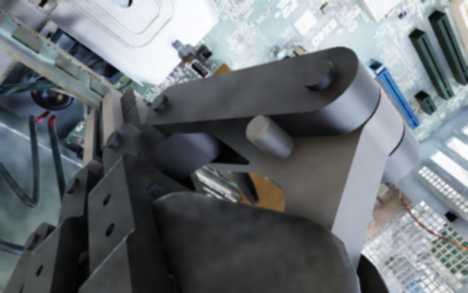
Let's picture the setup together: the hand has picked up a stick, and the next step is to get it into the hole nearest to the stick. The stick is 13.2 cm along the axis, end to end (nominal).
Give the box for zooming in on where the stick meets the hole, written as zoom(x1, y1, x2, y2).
zoom(20, 10, 260, 250)
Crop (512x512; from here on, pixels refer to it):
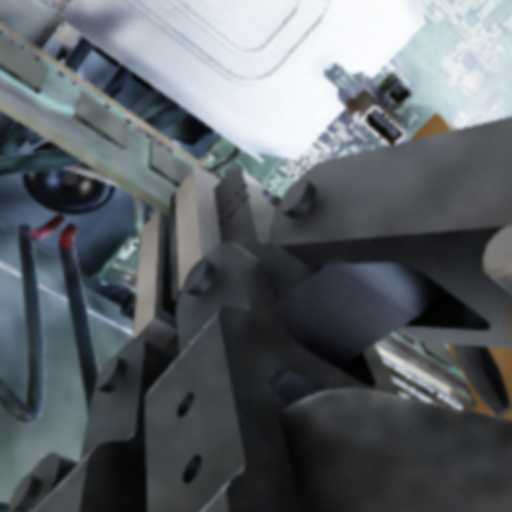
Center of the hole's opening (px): (477, 362)
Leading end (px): (456, 366)
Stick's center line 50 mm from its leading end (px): (297, 260)
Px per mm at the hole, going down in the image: 4.1
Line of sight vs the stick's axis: 51.8°
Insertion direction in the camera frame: [0.64, 0.48, 0.60]
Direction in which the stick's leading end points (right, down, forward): [0.65, 0.49, 0.57]
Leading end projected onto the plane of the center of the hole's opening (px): (463, 371)
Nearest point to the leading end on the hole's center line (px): (470, 357)

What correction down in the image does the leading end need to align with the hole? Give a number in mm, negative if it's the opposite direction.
-3.8

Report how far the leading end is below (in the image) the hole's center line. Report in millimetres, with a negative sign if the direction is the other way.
3.8

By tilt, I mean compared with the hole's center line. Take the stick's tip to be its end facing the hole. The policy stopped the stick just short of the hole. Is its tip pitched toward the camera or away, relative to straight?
Its tip is pitched toward the camera.

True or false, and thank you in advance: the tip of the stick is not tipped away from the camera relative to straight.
True

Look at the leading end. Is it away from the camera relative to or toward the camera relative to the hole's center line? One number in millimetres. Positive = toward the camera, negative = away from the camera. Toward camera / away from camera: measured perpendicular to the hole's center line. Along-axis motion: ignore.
-2.6

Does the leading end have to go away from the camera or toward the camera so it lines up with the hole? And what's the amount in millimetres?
Toward, 2.6 mm
